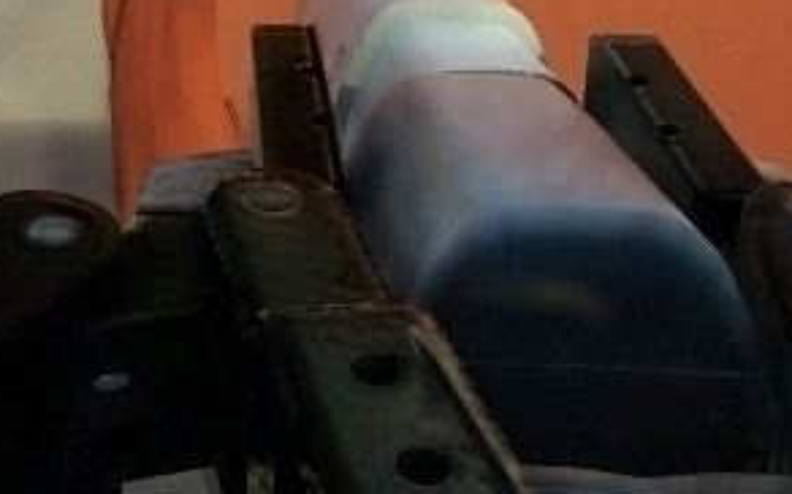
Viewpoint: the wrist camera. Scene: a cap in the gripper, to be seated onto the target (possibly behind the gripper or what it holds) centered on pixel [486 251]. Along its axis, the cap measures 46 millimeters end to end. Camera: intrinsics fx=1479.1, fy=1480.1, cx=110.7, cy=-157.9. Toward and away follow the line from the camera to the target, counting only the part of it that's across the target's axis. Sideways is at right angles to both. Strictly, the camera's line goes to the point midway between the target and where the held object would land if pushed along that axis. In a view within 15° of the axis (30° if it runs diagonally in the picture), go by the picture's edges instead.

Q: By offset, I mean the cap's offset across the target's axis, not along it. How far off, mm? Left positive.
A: 3.6 mm
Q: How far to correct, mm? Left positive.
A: -3.6 mm
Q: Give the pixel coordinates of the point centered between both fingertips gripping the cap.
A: (445, 109)
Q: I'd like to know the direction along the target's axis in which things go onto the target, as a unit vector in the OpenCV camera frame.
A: [0.06, -0.08, 1.00]
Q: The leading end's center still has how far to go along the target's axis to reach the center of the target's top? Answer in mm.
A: 5.6 mm
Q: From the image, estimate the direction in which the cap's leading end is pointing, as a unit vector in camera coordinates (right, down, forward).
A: [0.05, -0.08, 1.00]
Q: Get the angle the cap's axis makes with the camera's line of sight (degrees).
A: 23°
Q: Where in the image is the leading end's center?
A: (465, 283)
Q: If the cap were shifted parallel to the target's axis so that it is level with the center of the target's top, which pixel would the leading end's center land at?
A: (455, 263)
